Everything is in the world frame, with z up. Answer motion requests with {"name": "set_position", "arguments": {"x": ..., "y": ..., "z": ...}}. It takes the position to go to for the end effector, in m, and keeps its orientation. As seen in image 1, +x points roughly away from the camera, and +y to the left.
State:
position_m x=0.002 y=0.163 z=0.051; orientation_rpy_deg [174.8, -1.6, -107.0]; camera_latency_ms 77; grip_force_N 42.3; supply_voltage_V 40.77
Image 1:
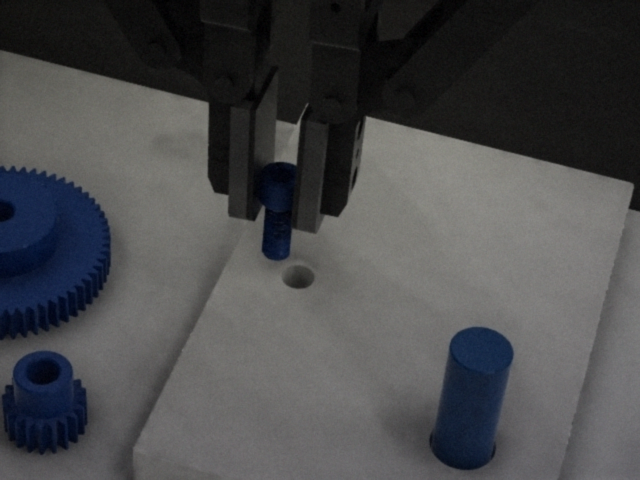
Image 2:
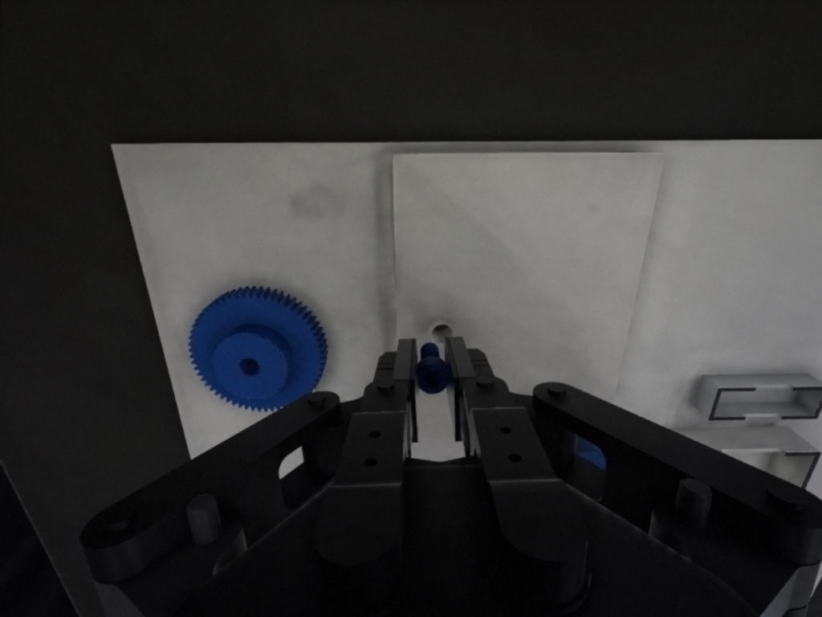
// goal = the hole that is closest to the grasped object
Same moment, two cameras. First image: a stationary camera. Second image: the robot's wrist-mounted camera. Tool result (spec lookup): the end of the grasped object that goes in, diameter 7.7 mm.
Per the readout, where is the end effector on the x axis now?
0.002
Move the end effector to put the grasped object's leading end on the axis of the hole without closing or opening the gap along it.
{"name": "set_position", "arguments": {"x": 0.003, "y": 0.156, "z": 0.051}}
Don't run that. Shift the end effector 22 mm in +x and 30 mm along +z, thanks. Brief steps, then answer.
Now at x=0.002 y=0.163 z=0.051
Move by x=0.022 y=0.000 z=0.030
x: 0.002 + 0.022 = 0.024
y: 0.163 + 0.000 = 0.163
z: 0.051 + 0.030 = 0.081
So: {"name": "set_position", "arguments": {"x": 0.024, "y": 0.163, "z": 0.081}}
